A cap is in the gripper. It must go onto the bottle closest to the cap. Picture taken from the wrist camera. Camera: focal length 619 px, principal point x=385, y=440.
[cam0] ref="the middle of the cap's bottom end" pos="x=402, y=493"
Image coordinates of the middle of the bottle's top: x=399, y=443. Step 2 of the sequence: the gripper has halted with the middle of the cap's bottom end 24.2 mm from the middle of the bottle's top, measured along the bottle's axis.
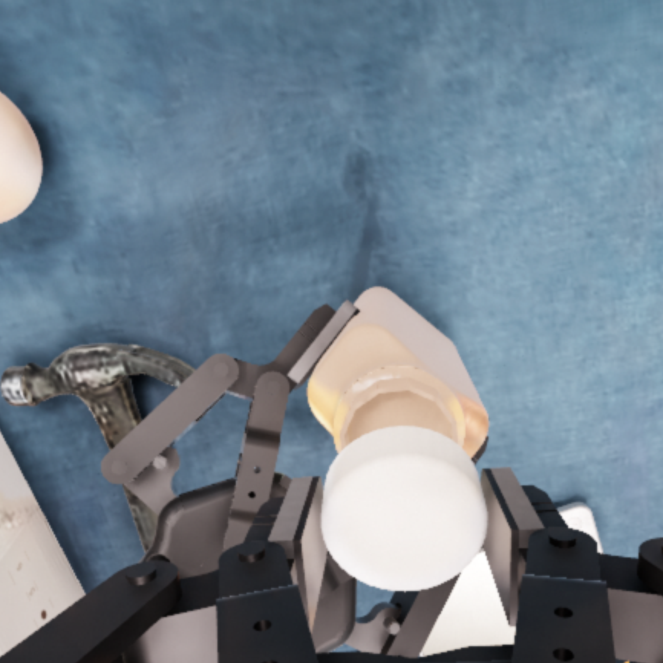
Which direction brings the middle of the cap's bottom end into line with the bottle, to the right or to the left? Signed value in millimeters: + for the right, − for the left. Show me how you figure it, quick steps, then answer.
Leading end at x=402, y=493, bottle at x=399, y=443
Gap along the axis ≈ 24.2 mm
Pushed straight on, it lands at x=401, y=460
Its miss has a component of 1.2 px to the right
Scale that way ≈ 3.37 px/mm
Offset = 1.2 / 3.37 = 0.4 mm
Answer: -0.4
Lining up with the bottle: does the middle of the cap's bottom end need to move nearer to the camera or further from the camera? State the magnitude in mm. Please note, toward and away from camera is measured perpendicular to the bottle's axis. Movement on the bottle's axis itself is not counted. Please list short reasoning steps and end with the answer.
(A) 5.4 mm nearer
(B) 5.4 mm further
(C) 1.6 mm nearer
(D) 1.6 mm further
Leading end at x=402, y=493, bottle at x=399, y=443
Gap along the axis ≈ 24.2 mm
Pushed straight on, it lands at x=401, y=460
Its miss has a component of 17.0 px further from the camera
Scale that way ≈ 3.16 px/mm
Offset = 17.0 / 3.16 = 5.4 mm
Answer: A
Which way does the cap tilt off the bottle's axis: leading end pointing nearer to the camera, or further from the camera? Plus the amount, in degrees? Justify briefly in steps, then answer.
Leading end at x=402, y=493
10 mm back along its center line: x=403, y=516
If it were straight, that would be at x=403, y=510
The difference has a component of 6.7 px further from the camera
At about 3.67 px/mm, that's 6.7 / 3.67 = 1.8 mm
Its rear end leans asin(1.8 / 10) = 10° that way, so its leading end points nearer to the camera
Answer: 10° nearer
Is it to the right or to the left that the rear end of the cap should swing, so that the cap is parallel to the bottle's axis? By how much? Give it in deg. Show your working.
Leading end at x=402, y=493
10 mm back along its center line: x=403, y=516
If it were straight, that would be at x=403, y=510
The difference has a component of 0.3 px to the right
At about 4.06 px/mm, that's 0.3 / 4.06 = 0.1 mm
Its rear end leans asin(0.1 / 10) = 1° that way, so its leading end points to the left
Answer: 1° left
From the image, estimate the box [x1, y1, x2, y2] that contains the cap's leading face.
[324, 424, 480, 554]
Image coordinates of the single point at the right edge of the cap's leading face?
x=481, y=490
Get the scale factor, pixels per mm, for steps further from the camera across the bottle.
3.2
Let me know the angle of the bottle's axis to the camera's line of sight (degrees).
20
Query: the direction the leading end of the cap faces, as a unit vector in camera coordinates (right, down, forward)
[-0.01, -0.50, 0.87]
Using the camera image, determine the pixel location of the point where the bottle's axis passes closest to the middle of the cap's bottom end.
x=400, y=474
